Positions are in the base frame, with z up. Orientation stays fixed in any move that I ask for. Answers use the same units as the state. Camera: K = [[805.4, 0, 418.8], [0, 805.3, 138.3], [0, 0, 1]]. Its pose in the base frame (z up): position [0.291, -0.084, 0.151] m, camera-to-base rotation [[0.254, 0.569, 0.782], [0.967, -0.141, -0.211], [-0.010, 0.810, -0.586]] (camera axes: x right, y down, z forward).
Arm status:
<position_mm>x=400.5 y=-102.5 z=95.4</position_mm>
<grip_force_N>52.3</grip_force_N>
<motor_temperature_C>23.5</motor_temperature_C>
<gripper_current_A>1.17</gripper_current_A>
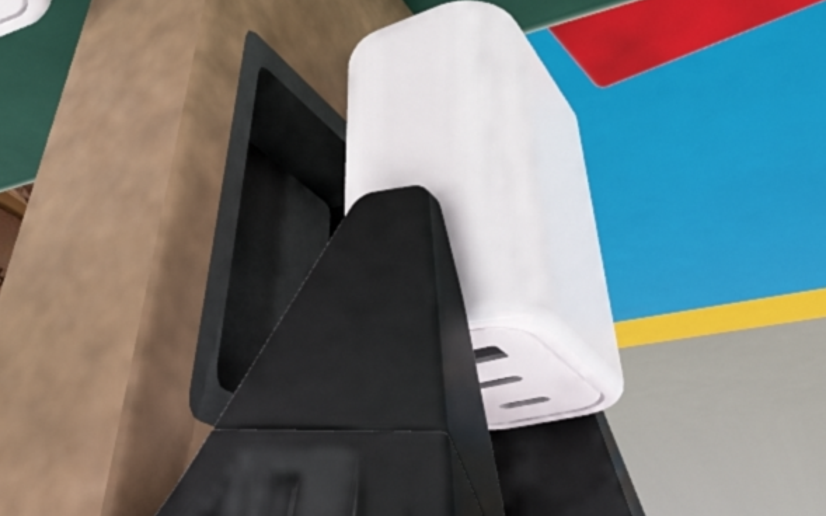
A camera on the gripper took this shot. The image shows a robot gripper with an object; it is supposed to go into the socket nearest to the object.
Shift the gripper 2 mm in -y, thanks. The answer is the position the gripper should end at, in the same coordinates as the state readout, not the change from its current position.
x=400.5 y=-104.5 z=95.4

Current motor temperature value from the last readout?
23.5 C

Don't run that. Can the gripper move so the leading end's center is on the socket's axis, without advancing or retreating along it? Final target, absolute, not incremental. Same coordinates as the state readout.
x=402.6 y=-102.0 z=94.5
